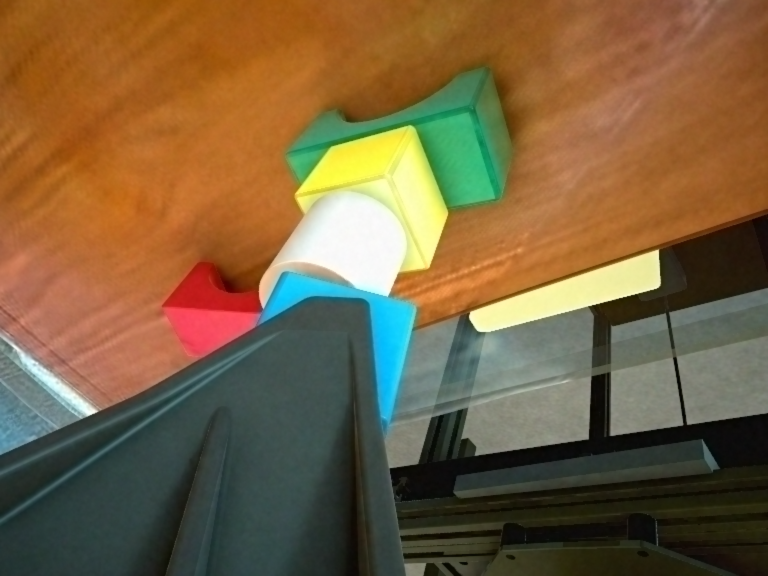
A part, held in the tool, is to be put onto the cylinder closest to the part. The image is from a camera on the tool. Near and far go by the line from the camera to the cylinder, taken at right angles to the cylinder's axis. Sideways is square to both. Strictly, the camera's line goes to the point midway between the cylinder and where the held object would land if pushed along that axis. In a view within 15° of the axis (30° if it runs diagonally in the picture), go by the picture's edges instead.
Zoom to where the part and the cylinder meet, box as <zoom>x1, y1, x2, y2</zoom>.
<zoom>210, 160, 520, 470</zoom>
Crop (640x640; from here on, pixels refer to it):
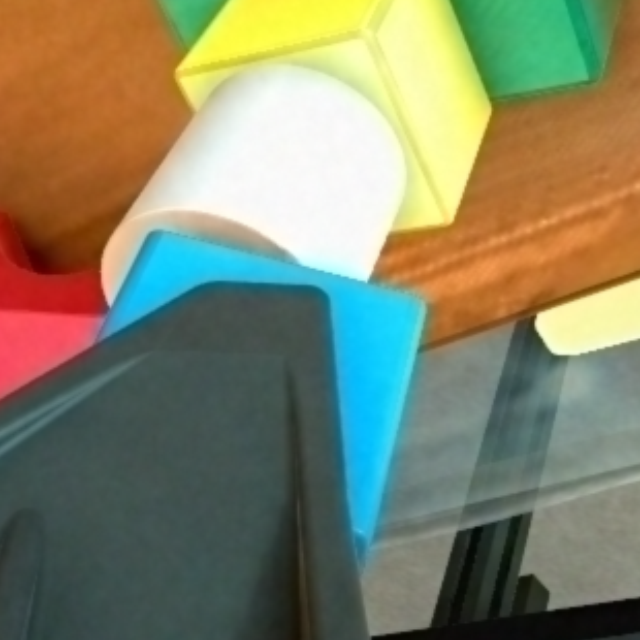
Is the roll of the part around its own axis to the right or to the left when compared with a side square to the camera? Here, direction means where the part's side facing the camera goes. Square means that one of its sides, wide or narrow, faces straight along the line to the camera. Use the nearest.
Left
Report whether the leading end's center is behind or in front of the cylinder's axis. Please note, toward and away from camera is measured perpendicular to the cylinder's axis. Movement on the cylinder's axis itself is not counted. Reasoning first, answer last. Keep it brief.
Leading end at [274, 355], cylinder at [216, 310]
Gap along the axis ≈ 5.5 mm
Pushed straight on, it lands at [290, 321]
Its miss has a component of 24.1 px toward the viewer
Scale that way ≈ 5.98 px/mm
Offset = 24.1 / 5.98 = 4.0 mm
Answer: In front
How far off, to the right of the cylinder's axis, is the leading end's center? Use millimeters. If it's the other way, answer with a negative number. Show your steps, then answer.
Leading end at [274, 355], cylinder at [216, 310]
Gap along the axis ≈ 5.5 mm
Pushed straight on, it lands at [290, 321]
Its miss has a component of 70.4 px to the right
Scale that way ≈ 9.0 px/mm
Offset = 70.4 / 9.0 = 7.8 mm
Answer: 7.8
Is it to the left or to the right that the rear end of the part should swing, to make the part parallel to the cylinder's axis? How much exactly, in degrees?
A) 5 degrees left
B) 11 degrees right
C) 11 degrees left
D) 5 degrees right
A
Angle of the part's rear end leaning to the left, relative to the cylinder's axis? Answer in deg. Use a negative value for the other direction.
-5
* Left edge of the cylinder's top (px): [101, 252]
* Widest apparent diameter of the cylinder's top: 255 px
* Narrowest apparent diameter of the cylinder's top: 168 px
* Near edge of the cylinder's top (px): [256, 228]
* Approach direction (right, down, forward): [0.28, -0.64, 0.72]
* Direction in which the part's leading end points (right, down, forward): [0.20, -0.66, 0.72]
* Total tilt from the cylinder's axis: 5 degrees
